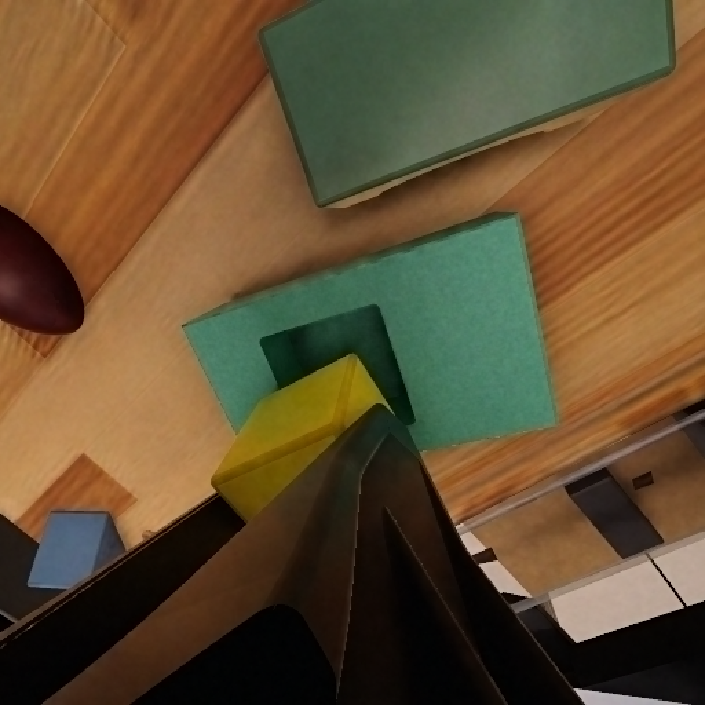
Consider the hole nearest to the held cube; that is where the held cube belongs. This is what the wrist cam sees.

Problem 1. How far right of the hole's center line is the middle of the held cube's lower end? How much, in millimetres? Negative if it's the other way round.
+3.5

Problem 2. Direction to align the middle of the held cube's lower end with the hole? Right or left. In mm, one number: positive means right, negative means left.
-3.5

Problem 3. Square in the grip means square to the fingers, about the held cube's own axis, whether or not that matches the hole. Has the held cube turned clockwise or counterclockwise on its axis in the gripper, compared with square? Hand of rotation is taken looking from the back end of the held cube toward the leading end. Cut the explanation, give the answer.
clockwise

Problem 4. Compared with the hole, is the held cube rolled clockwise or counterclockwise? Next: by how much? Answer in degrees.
counterclockwise, 12°

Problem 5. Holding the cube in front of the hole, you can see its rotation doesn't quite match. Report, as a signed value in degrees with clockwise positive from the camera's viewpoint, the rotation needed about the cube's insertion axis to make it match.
+12 degrees

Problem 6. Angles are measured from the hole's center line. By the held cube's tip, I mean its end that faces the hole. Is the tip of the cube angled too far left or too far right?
Too far left

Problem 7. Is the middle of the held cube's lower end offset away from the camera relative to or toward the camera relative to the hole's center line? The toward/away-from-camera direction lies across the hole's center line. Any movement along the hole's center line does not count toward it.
away

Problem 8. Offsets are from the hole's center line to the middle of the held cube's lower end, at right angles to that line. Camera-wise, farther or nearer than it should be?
Farther

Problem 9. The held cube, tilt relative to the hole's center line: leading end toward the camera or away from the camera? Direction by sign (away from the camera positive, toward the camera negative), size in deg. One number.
-2

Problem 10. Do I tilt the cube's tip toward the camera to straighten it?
No.

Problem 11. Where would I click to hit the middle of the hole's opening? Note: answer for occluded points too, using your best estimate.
(338, 381)

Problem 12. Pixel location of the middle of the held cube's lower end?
(337, 422)

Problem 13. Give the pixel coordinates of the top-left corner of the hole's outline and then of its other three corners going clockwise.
(257, 338), (377, 302), (417, 423), (305, 447)

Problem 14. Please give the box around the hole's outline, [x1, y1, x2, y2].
[257, 302, 417, 447]

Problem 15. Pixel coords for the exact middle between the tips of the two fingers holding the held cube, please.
(329, 445)

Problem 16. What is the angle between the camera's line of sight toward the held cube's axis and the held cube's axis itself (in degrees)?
36°

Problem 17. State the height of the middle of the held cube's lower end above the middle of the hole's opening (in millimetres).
2.0 mm
